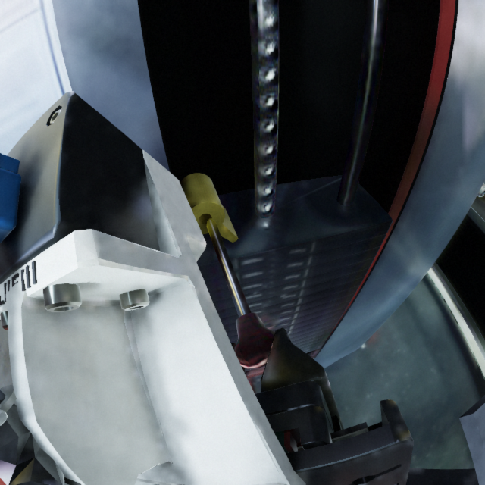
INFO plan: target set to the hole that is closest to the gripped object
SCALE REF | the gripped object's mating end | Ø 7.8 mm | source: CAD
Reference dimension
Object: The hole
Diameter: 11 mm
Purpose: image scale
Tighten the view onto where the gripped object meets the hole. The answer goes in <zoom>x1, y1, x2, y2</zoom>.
<zoom>150, 170, 250, 270</zoom>
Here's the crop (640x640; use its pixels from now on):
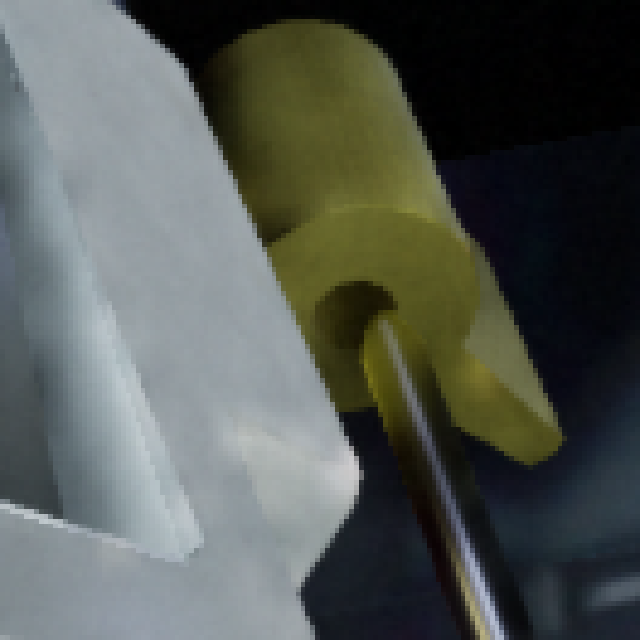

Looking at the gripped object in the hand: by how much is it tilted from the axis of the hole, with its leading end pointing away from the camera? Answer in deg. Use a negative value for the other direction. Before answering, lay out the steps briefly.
If it were straight, the gripped object would be seen about 41° from end-on
It's seen about 45° from end-on
Its rear end leans 45 - 41 = 4° further from the camera, so its leading end points nearer to the camera
Answer: -4

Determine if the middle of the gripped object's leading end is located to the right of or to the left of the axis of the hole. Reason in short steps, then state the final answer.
Leading end at (382, 323), hole at (353, 315)
Gap along the axis ≈ 3.0 mm
Pushed straight in, it lands at (377, 308)
Its miss has a component of 24.8 px to the right
Scale that way ≈ 7.75 px/mm
Offset = 24.8 / 7.75 = 3.2 mm
Answer: right
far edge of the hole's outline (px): (364, 346)
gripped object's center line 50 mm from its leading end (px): (496, 633)
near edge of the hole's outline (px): (343, 283)
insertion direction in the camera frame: [-0.30, -0.69, 0.66]
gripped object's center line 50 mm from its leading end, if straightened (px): (483, 618)
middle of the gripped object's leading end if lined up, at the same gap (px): (358, 330)
